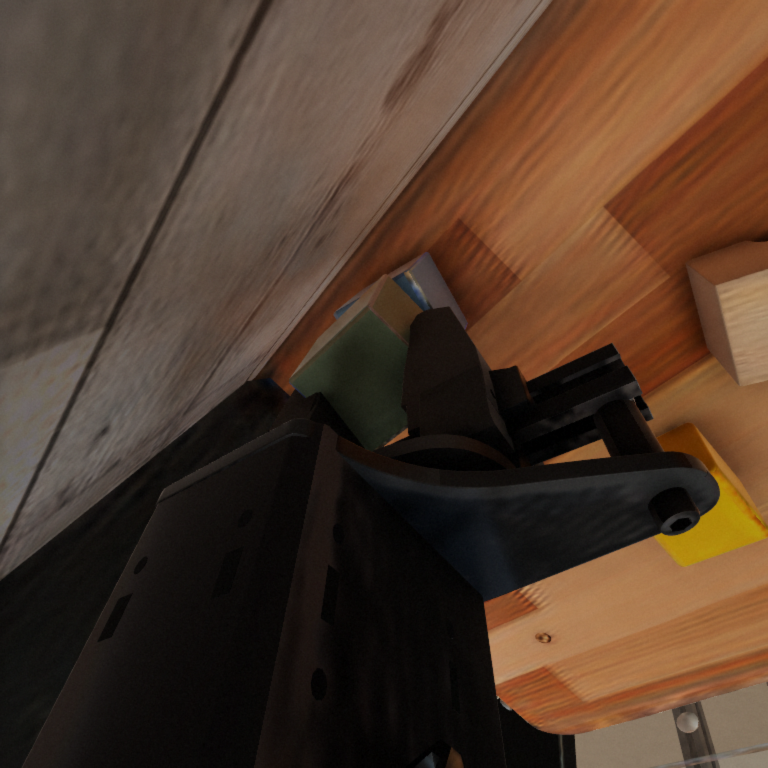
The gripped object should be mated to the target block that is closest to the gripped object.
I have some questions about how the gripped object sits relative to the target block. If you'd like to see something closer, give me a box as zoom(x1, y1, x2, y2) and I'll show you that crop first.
zoom(290, 250, 490, 450)
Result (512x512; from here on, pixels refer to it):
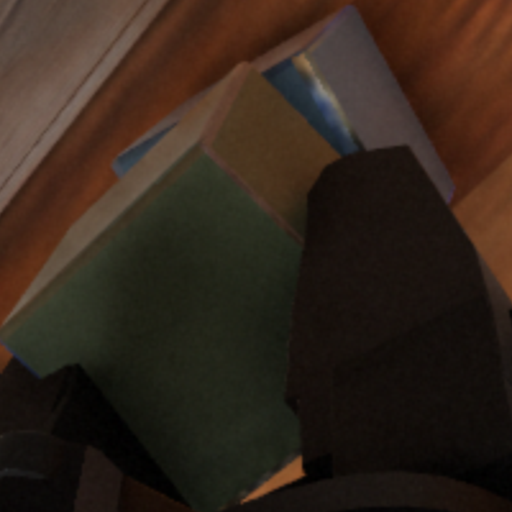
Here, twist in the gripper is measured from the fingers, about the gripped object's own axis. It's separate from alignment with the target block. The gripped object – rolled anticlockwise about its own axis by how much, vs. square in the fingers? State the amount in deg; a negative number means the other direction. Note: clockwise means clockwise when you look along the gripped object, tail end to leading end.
+12
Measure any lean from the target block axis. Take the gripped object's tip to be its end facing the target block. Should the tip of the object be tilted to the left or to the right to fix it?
The tip should be tilted to the right.
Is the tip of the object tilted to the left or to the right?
The tip is tilted to the left.
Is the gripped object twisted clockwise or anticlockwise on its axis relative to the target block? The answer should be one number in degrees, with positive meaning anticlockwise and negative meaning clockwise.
+12
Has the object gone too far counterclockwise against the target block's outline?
Yes
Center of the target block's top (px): [262, 214]
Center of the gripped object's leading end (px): [244, 235]
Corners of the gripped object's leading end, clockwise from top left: [69, 226], [246, 55], [427, 243], [243, 392]
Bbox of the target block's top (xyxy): [103, 48, 427, 358]
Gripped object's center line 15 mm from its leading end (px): [226, 288]
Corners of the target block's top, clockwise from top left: [103, 164], [301, 48], [427, 266], [228, 358]
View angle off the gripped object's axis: 23 degrees
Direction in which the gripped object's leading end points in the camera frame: [0.13, -0.45, 0.88]
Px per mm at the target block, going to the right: 8.0
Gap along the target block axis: 7.6 mm
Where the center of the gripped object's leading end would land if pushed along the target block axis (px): [262, 213]
